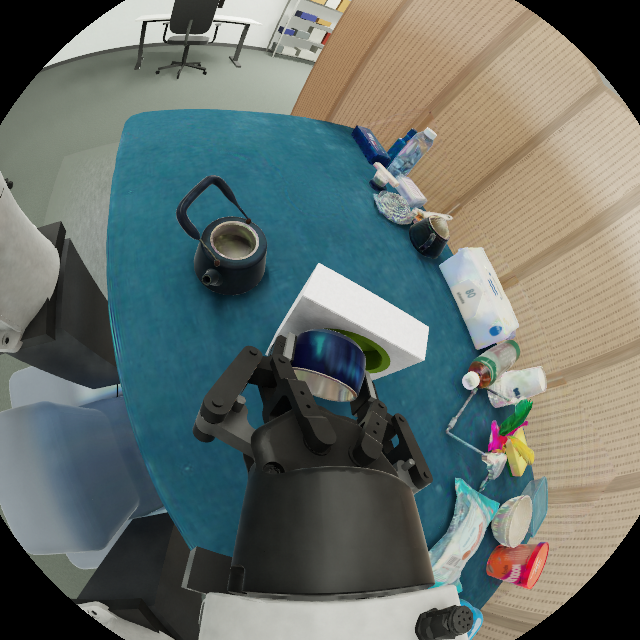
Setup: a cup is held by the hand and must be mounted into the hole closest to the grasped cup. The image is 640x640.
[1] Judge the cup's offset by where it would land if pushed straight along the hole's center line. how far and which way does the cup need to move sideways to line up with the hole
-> 13.9 mm right
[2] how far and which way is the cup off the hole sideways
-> 13.9 mm left
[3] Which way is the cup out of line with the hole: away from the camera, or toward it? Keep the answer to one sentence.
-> It is out of line toward the camera.
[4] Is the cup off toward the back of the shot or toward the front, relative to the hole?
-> Toward the front
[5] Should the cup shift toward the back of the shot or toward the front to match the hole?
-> Toward the back
